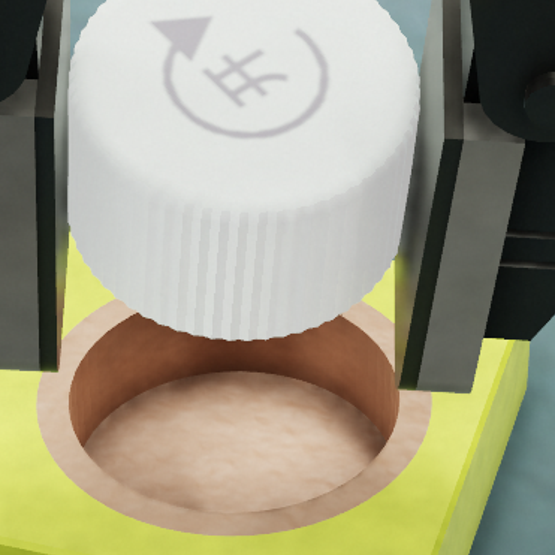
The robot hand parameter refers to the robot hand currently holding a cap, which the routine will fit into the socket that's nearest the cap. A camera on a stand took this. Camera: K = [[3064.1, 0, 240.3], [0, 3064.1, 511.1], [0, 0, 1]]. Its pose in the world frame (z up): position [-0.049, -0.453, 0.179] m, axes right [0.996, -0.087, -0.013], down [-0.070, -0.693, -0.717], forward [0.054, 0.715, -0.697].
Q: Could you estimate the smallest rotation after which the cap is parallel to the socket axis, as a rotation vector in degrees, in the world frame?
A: [-13, -2, 0]
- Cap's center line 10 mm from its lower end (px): (241, 136)
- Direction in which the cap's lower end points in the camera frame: [-0.05, 0.54, 0.84]

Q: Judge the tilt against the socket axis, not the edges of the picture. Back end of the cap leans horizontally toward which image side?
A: Right

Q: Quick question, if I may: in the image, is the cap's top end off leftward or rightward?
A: It is off 3° rightward.
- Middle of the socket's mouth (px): (234, 397)
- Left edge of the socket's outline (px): (68, 400)
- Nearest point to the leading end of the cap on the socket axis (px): (230, 205)

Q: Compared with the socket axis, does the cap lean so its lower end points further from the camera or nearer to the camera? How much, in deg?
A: Further, 13 deg

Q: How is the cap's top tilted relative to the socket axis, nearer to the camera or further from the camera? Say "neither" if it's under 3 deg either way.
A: Nearer
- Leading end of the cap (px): (235, 205)
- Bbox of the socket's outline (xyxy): [68, 290, 399, 512]

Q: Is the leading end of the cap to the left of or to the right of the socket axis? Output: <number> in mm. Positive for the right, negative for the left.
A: 0.5
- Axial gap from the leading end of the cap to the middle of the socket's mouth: 24.1 mm

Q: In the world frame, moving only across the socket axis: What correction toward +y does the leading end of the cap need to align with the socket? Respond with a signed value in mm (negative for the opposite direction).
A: 0.0
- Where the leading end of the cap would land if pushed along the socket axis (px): (239, 397)
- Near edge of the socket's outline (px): (236, 512)

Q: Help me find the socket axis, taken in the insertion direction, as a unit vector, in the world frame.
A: [0.00, 0.00, -1.00]
